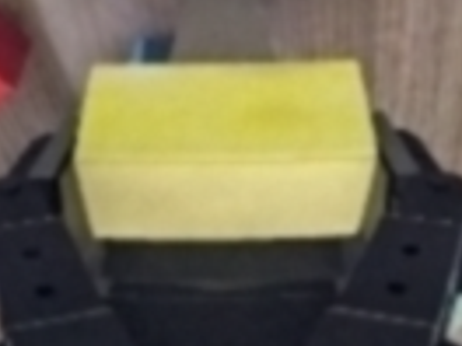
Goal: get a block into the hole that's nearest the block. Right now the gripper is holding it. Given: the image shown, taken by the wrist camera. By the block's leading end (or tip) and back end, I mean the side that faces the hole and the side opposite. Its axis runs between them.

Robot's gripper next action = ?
Shift the block 2.0 mm toward the viewer. Then slide it straight in.
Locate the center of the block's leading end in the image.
(224, 191)
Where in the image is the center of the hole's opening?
(223, 221)
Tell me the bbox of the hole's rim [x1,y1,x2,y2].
[86, 166, 361, 276]
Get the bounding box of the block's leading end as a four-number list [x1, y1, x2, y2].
[92, 142, 357, 240]
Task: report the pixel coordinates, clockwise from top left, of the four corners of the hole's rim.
(102, 166), (344, 166), (361, 276), (86, 276)
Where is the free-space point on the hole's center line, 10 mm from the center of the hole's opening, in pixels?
(224, 198)
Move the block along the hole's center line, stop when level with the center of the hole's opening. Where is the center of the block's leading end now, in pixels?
(224, 215)
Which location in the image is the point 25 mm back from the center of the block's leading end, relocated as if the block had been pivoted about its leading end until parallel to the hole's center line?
(225, 122)
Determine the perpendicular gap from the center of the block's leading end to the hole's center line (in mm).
2.0 mm
